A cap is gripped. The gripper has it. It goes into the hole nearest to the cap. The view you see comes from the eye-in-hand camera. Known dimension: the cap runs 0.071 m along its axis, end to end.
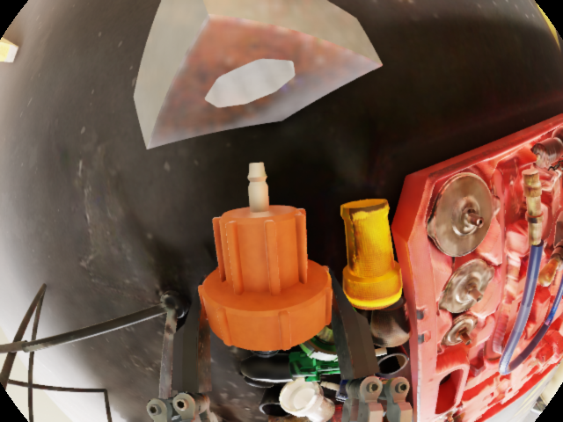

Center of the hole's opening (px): (251, 85)
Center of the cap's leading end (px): (256, 163)
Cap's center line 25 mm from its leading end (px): (260, 220)
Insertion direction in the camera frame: [-0.35, -0.93, -0.15]
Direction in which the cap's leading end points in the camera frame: [-0.06, -0.99, -0.16]
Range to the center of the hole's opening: 10.6 cm
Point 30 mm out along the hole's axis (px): (275, 145)
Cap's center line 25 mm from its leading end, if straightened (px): (277, 217)
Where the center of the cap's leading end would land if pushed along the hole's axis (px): (230, 93)

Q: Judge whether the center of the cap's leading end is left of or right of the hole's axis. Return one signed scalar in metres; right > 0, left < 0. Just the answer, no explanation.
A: -0.010

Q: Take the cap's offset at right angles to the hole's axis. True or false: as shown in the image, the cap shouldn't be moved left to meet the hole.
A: True

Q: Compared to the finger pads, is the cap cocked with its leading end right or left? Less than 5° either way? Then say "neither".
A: neither

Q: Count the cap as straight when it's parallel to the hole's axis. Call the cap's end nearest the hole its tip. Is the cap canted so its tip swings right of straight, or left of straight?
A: Right
